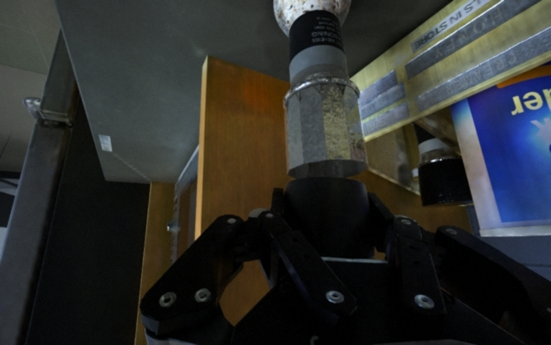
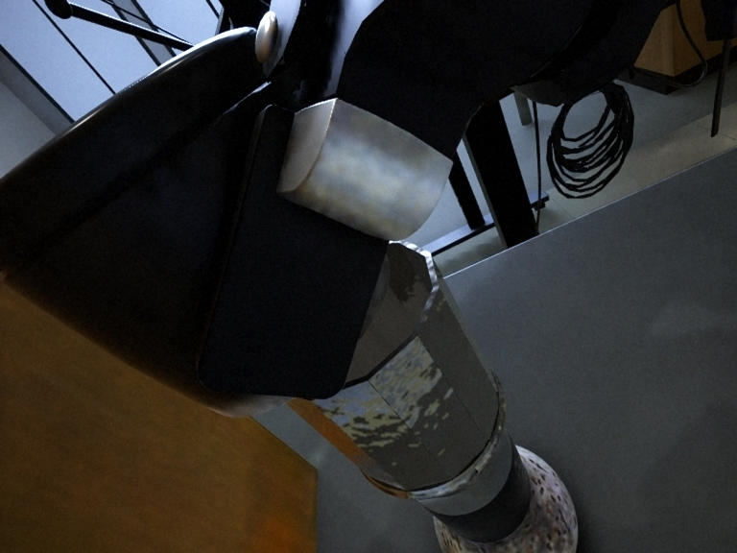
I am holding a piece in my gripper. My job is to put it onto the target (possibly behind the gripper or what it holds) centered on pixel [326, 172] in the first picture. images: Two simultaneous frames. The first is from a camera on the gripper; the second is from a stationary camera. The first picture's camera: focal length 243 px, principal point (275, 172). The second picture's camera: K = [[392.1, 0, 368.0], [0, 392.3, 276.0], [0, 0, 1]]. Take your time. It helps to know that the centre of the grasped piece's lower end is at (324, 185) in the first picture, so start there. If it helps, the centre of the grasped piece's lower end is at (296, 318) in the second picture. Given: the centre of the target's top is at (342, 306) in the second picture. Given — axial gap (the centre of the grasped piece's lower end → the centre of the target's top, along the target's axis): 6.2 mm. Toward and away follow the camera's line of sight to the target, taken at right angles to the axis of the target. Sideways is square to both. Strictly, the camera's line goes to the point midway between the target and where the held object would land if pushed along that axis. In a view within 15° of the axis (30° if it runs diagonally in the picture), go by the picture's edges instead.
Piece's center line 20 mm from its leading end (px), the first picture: (324, 216)
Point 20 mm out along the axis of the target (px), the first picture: (330, 204)
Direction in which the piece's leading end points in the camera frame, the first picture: [0.05, -0.97, 0.25]
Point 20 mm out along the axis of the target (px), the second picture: (296, 247)
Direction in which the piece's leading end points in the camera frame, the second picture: [0.53, 0.70, 0.49]
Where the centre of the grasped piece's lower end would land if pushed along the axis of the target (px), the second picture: (311, 334)
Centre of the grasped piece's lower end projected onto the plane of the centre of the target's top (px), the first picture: (323, 176)
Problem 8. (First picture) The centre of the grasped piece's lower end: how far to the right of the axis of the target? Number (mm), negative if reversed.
-2
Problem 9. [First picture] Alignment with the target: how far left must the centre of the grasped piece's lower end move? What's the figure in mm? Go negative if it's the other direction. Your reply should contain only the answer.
-2
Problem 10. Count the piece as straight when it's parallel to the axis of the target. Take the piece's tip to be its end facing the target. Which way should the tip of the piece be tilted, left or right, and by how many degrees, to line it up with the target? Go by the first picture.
Left, 5.3 degrees
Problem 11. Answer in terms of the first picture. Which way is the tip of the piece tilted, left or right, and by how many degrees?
Right, 5.3 degrees
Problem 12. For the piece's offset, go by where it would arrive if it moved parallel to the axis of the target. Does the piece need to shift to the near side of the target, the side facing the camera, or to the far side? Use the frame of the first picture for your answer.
near
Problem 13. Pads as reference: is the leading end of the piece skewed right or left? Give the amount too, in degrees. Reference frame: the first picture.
Right, 0.1°
